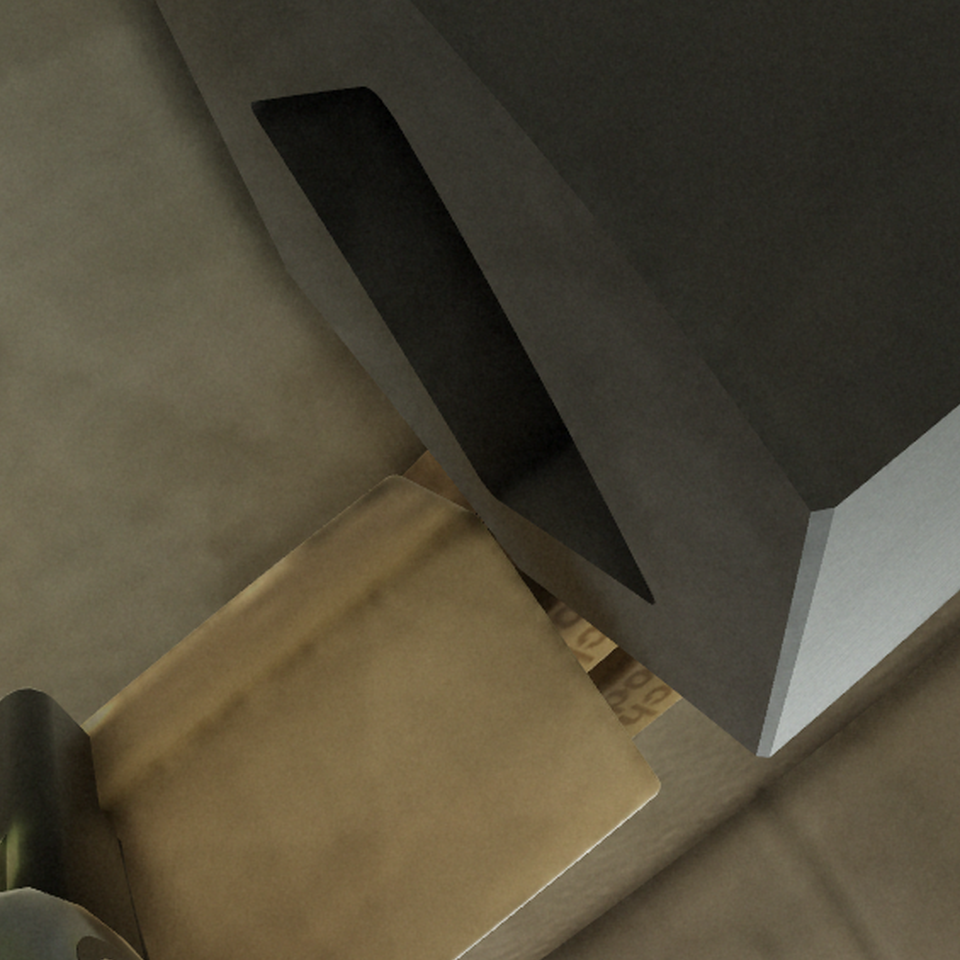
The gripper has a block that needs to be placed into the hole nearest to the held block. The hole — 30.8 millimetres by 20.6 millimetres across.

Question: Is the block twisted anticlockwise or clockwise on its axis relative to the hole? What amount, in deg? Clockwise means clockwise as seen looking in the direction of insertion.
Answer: 8.0° anticlockwise

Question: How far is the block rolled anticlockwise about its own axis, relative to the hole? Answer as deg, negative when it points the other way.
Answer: 8.0

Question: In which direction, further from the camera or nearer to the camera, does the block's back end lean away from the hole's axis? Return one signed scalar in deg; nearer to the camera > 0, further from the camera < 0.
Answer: 0.2

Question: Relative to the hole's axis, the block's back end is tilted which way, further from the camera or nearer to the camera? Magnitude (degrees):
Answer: 0.2° nearer

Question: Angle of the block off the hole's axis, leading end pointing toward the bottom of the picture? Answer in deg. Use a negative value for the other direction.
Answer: -1.8

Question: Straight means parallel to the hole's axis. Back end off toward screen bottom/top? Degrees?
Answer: Toward screen bottom, 1.8°

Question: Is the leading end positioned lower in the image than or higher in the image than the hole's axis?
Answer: Lower

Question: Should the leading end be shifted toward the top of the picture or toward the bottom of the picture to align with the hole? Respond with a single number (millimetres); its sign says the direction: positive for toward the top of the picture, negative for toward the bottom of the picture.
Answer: 17

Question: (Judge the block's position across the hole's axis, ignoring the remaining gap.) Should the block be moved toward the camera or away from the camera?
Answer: toward the camera

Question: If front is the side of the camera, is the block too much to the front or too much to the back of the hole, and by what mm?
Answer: Too much to the back, 16 mm.
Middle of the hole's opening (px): (446, 339)
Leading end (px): (531, 626)
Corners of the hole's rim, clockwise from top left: (243, 99), (375, 86), (661, 613), (488, 493)
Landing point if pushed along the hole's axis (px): (570, 596)
